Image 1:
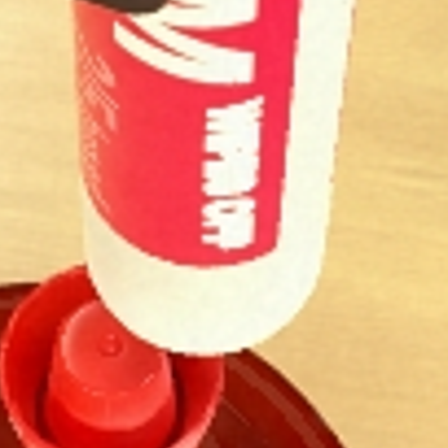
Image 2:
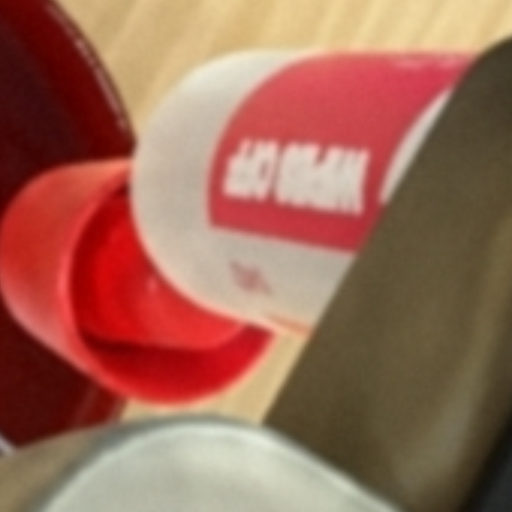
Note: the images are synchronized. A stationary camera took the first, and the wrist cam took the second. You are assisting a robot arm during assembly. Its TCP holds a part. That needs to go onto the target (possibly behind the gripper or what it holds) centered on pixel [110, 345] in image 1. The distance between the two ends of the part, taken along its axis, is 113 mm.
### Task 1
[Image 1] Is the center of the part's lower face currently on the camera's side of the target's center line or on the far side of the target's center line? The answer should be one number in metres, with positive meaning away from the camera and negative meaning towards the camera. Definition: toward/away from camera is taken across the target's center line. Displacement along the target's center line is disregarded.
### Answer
0.0047

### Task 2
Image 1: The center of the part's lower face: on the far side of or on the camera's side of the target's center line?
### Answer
far side
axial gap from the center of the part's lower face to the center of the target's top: 0.0121 m
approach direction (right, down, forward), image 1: [0.06, 0.33, 0.94]
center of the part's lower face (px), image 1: [203, 249]
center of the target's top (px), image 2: [204, 287]
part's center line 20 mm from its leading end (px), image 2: [360, 198]
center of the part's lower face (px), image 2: [254, 184]
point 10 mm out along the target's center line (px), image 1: [111, 307]

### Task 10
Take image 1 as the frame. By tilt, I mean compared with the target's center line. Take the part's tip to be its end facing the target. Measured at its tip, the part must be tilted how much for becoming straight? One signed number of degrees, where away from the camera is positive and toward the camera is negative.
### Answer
+4°

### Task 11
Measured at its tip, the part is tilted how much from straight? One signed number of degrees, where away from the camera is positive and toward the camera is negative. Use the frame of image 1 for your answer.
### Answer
-4°
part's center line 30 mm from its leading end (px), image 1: [210, 70]
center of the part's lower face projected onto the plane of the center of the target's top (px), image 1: [196, 298]

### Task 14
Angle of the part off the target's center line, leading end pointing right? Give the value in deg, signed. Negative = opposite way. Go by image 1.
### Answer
2
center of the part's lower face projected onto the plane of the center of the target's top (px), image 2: [189, 178]

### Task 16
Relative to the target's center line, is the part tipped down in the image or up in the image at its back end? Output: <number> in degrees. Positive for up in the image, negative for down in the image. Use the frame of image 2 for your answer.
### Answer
-1

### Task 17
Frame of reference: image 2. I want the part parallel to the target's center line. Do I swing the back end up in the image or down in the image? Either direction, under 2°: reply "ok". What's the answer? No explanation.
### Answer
ok

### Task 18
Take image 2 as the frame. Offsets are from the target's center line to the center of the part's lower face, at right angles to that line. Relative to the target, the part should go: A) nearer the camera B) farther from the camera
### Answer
B

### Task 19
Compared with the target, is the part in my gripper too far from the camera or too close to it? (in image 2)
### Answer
It's too close to the camera.
